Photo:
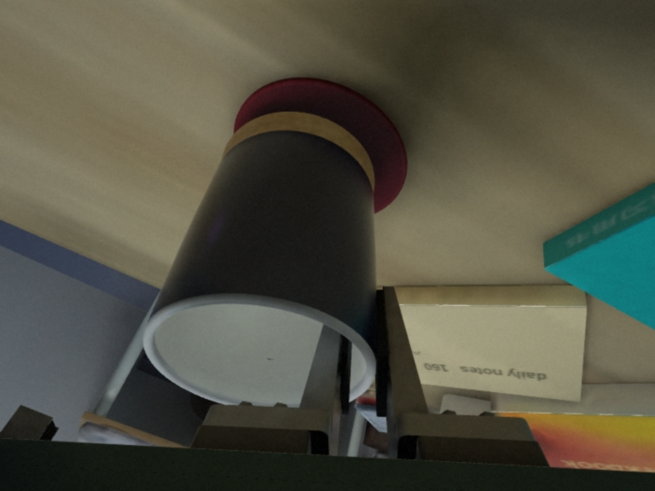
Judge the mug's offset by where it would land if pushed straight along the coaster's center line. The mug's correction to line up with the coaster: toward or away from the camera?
Toward
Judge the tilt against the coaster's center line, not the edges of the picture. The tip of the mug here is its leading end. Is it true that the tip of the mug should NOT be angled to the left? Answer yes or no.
yes
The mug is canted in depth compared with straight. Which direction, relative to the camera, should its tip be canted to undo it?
Toward the camera
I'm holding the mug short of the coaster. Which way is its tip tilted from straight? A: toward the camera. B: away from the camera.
B
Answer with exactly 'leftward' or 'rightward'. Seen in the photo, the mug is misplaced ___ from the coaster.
leftward
